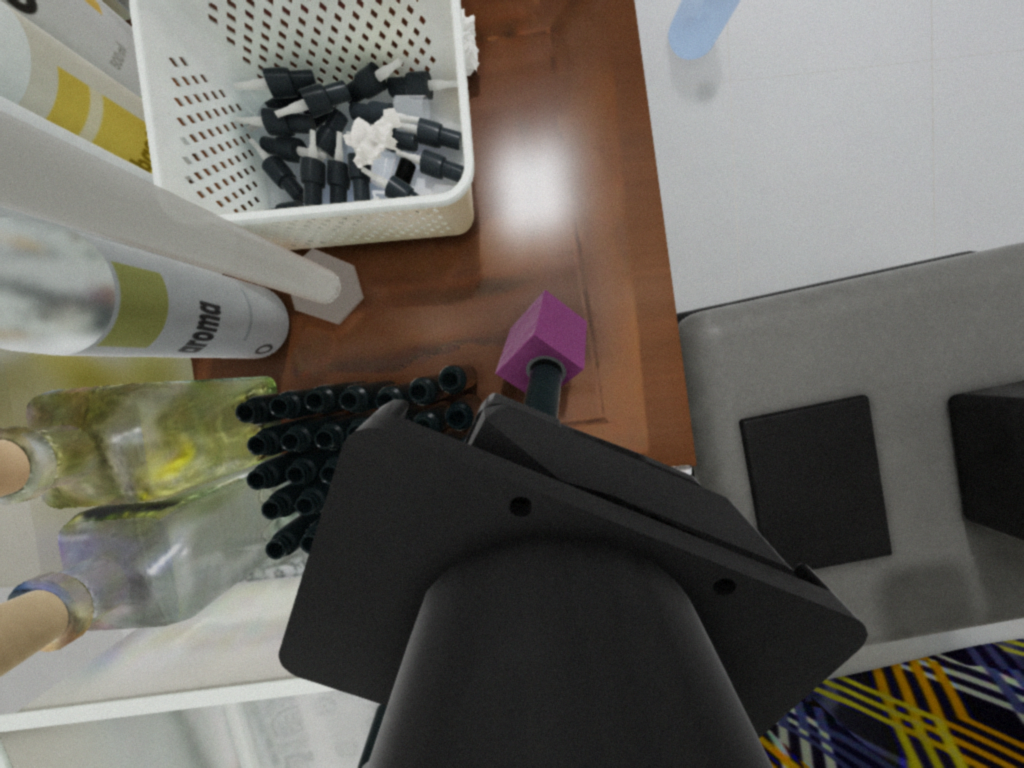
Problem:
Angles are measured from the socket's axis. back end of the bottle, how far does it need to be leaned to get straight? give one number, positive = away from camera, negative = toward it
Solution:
+5°
